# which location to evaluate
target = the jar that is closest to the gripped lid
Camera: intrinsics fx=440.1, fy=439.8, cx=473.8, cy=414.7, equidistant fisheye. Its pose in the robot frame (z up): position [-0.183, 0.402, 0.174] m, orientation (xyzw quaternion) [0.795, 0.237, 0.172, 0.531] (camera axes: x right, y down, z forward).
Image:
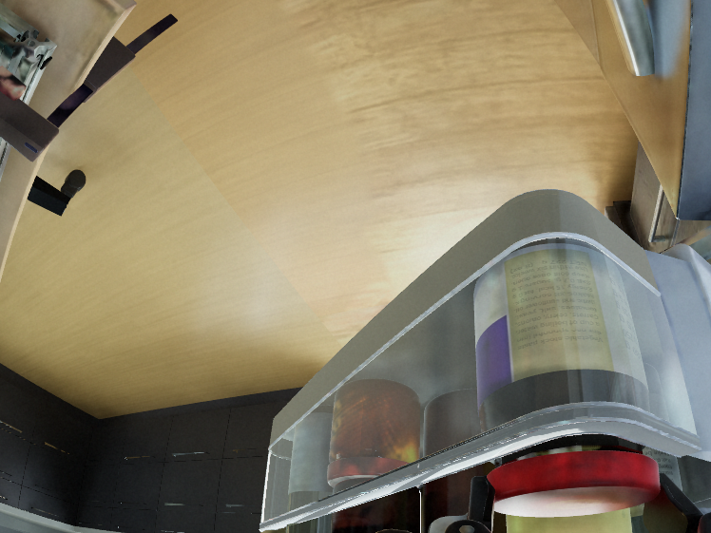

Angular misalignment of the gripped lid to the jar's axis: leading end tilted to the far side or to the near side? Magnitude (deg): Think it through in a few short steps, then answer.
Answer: Leading end at (572, 475)
10 mm back along its center line: (573, 501)
If it were straight, that would be at (574, 501)
The difference has a component of 0.0 px to the far side
At about 0.48 px/mm, that's 0.0 / 0.48 = 0.0 mm
Its back end leans asin(0.0 / 10) = 0° that way
Answer: 0 degrees

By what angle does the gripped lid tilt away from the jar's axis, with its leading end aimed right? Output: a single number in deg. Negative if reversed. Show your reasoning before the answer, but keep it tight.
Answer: Leading end at (572, 475)
10 mm back along its center line: (573, 501)
If it were straight, that would be at (574, 501)
The difference has a component of 0.5 px left
At about 2.73 px/mm, that's 0.5 / 2.73 = 0.2 mm
Its back end leans asin(0.2 / 10) = 1° that way, so its leading end points right
Answer: 1

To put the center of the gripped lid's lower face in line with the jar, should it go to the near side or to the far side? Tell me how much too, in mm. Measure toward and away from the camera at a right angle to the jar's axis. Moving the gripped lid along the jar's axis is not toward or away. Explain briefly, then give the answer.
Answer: Leading end at (572, 475), jar at (570, 469)
Gap along the axis ≈ 3.1 mm
Pushed straight on, it lands at (571, 467)
Its miss has a component of 2.3 px to the near side
Scale that way ≈ 0.66 px/mm
Offset = 2.3 / 0.66 = 3.5 mm
Answer: Far side, 3.5 mm

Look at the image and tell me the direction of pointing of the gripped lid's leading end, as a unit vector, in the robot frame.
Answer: [0.01, 0.02, -1.00]

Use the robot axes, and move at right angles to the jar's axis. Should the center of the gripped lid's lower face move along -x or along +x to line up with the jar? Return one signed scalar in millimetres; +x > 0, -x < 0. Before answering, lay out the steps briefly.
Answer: Move right ≈ -0.3 mm, along [0.68, 0.74, 0.00]
Move to the far side ≈ 3.5 mm, along [0.74, -0.68, 0.00]
x: -0.3 × 0.68 + 3.5 × 0.74 = 2.4 mm
Answer: 2.4

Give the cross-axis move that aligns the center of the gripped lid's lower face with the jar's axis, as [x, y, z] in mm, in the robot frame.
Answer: [2.4, -2.6, 0.0]

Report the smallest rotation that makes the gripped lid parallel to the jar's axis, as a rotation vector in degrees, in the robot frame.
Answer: [-1, 0, 0]

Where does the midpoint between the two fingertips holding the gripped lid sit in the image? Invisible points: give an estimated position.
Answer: (567, 494)

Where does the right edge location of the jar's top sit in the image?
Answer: (645, 461)

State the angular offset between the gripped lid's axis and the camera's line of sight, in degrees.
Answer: 77 degrees

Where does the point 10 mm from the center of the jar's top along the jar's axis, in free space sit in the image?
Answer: (573, 495)

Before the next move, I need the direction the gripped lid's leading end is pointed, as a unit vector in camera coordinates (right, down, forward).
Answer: [-0.01, -0.93, 0.37]

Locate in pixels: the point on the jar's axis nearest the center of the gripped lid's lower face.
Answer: (571, 477)
